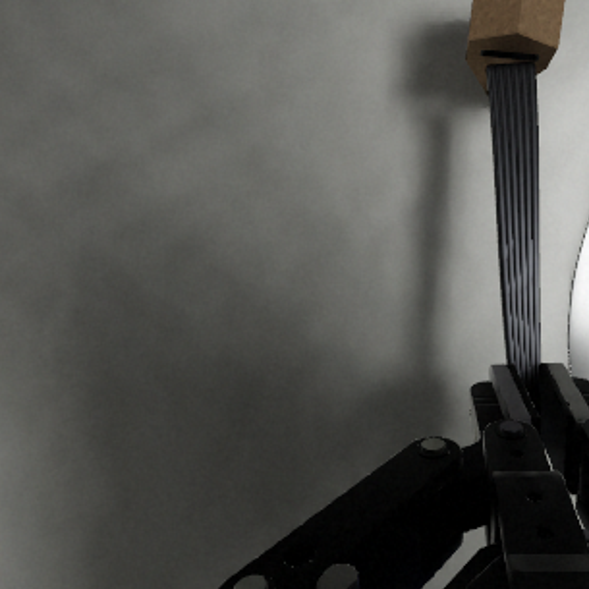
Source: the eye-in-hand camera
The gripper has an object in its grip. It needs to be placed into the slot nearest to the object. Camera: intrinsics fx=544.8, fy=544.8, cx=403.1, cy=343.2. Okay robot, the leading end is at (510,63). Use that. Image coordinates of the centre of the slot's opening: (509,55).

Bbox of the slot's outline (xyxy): [482, 50, 537, 60]
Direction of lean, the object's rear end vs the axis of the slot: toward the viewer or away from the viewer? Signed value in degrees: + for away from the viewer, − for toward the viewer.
-9
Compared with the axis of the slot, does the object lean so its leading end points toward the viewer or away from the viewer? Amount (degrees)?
Away, 9 deg
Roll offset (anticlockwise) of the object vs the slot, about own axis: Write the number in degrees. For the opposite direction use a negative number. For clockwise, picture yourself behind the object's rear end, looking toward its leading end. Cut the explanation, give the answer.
1
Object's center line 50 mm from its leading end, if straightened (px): (489,225)
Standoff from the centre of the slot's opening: 0.24 cm
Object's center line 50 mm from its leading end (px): (516,220)
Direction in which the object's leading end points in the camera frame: [-0.03, -1.00, 0.06]
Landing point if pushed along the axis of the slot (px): (511,54)
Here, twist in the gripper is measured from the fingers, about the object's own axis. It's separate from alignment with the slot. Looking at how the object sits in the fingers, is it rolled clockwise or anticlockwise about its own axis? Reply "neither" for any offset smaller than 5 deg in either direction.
neither
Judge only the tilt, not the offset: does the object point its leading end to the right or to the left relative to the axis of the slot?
Left
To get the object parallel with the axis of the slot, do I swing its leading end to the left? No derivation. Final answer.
No
